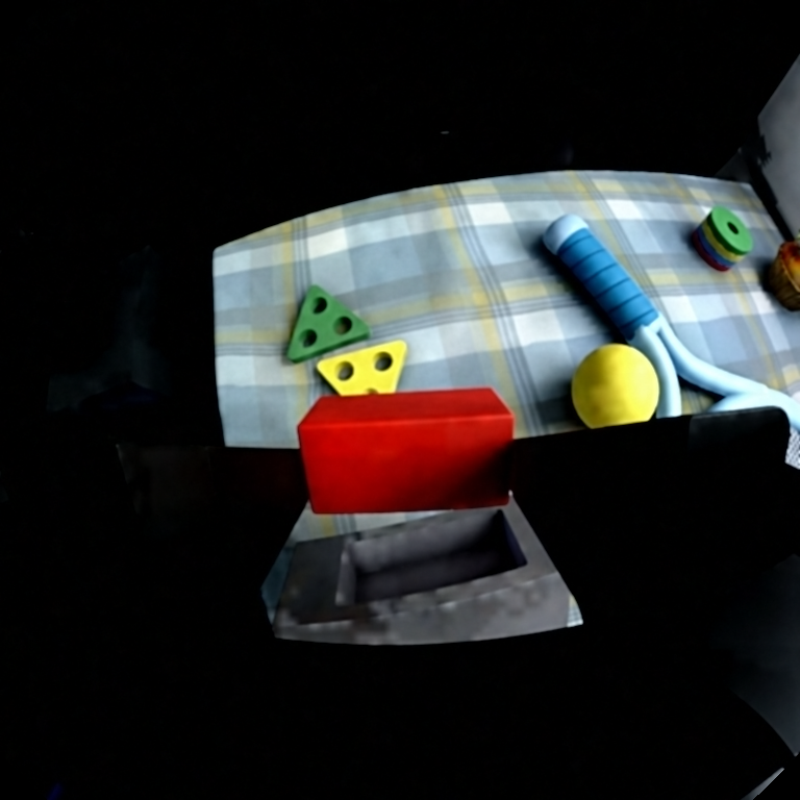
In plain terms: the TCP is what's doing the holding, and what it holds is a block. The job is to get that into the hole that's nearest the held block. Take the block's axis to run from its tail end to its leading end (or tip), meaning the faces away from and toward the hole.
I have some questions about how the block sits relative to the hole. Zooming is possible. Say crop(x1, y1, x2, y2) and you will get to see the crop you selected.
crop(320, 300, 660, 640)
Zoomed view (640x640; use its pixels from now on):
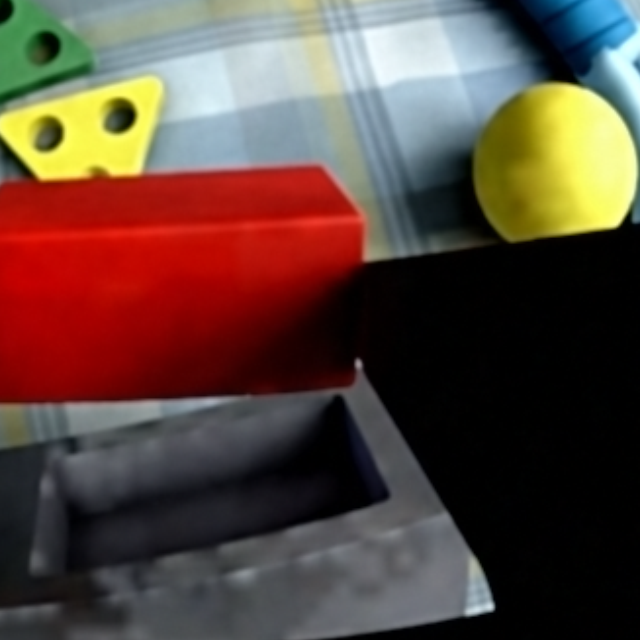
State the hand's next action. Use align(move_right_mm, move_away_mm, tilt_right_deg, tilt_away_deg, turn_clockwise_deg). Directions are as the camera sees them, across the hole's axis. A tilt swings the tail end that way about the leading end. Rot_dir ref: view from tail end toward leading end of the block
align(-0.9, -3.9, -10, 1, -3)
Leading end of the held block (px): (169, 356)
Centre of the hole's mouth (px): (199, 483)
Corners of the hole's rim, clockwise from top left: (44, 460), (341, 392), (393, 499), (28, 577)
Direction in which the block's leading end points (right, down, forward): [0.06, 0.95, 0.29]
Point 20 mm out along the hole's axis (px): (176, 401)
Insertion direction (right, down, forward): [0.24, 0.92, 0.30]
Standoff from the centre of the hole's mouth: 26.8 mm
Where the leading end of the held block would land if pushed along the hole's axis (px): (200, 469)
